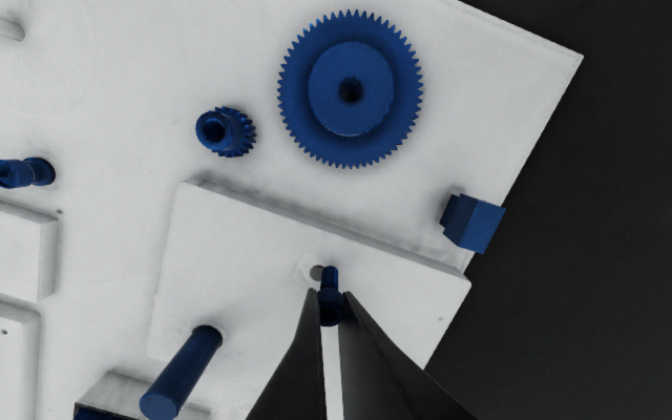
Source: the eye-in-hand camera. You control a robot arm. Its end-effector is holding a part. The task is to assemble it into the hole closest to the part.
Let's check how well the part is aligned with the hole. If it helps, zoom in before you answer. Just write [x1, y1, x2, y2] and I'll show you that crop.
[280, 220, 390, 330]
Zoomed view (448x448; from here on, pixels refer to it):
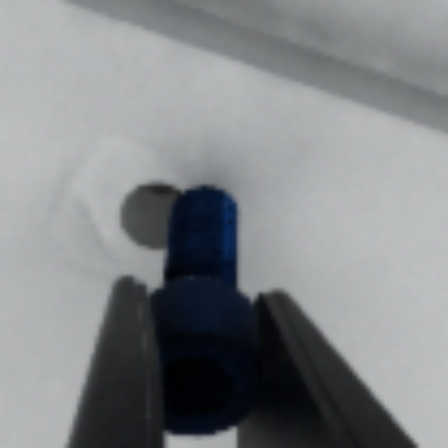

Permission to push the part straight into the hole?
Not yet. Swing the part's rear end 4° towards the camera, pivoting on its leading end. Move the part 5.7 mm left and 2.4 mm away from the camera. Then push it straight in.

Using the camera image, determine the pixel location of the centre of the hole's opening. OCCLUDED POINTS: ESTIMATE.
(156, 216)

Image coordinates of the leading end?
(204, 212)

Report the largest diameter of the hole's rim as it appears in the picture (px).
73 px

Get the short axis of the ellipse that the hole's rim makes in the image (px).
65 px

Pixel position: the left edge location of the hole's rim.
(119, 212)

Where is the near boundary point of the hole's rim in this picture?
(160, 183)

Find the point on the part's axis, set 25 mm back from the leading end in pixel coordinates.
(195, 360)

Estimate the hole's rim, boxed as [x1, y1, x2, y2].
[119, 183, 192, 249]

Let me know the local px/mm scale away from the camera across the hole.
7.4

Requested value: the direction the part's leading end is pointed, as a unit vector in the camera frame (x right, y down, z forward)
[0.01, -0.33, 0.94]

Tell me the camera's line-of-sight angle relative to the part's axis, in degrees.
34°

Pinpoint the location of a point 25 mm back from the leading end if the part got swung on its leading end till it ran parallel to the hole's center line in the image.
(194, 343)

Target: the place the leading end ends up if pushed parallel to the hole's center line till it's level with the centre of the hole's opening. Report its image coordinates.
(205, 205)
